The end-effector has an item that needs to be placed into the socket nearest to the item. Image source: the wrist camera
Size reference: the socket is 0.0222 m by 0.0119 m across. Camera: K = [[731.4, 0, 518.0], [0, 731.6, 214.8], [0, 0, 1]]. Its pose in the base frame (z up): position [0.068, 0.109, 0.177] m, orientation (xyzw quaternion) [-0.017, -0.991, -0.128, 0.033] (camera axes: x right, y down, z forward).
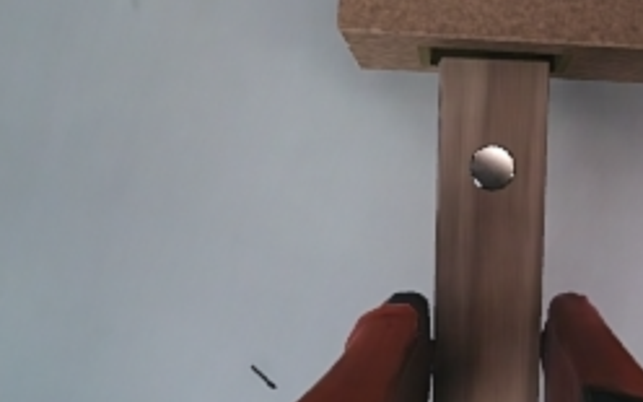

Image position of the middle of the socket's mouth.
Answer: [494, 60]

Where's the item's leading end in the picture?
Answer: [493, 60]

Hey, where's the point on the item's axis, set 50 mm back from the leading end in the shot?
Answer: [485, 355]

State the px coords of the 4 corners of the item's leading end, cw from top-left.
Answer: [442, 54], [550, 60], [540, 66], [438, 60]

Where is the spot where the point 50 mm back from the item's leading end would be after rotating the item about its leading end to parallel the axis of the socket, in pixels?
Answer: [483, 363]

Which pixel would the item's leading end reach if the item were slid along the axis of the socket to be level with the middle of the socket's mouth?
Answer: [493, 55]

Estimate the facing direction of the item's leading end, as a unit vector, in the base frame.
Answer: [-0.07, -0.98, -0.17]

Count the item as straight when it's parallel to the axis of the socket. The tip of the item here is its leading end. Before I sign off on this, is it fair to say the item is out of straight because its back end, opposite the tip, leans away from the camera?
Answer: Yes

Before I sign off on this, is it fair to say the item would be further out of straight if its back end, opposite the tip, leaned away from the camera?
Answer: Yes

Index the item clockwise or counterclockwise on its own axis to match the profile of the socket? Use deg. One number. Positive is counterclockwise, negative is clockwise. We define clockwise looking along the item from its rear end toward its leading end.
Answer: 6

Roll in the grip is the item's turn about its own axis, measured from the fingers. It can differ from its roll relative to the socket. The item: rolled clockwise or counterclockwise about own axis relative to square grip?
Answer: clockwise

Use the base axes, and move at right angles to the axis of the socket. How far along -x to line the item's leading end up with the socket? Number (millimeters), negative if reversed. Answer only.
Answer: 0.2

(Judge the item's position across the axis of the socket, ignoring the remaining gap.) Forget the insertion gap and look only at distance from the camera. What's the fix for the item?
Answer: Move it away from the camera.

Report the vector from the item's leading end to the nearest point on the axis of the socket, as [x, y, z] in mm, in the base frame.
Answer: [-0.2, 1.0, -3.2]
